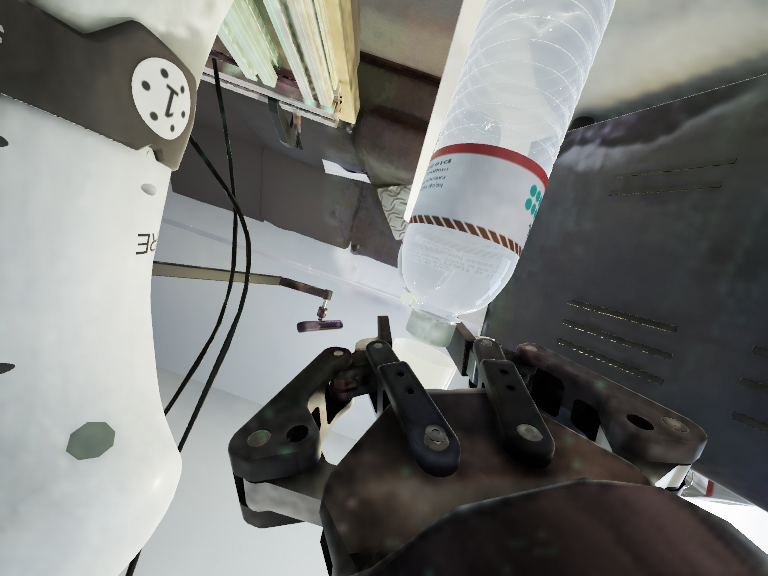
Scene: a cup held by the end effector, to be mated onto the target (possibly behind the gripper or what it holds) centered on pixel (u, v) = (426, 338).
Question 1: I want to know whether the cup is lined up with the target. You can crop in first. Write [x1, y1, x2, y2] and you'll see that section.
[380, 290, 480, 390]
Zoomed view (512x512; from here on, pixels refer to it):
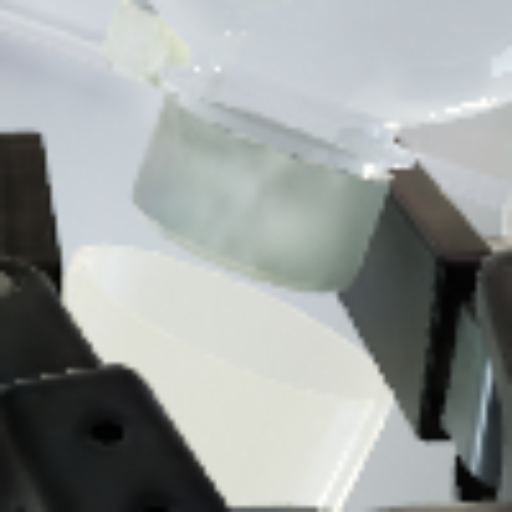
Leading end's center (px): [231, 316]
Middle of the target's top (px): [237, 247]
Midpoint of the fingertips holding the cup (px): [181, 200]
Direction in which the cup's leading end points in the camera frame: [0.35, -0.93, -0.07]
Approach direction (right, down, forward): [0.32, -0.94, -0.09]
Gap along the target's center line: 7.7 mm
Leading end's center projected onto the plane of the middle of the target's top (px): [253, 254]
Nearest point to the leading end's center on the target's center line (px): [215, 308]
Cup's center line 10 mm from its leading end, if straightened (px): [202, 395]
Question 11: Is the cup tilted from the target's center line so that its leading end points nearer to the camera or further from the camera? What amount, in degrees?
Further, 1 deg
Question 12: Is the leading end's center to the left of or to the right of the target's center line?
Right
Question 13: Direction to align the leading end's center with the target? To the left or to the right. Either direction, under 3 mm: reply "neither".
neither
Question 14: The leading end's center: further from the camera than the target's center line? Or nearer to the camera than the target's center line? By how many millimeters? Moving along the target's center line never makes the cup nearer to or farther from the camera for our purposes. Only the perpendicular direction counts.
Hard to tell from this view: somewhere between 3.0 mm nearer and 9.0 mm further. I'd look again from closer, or from another side.
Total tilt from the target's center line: 2 deg
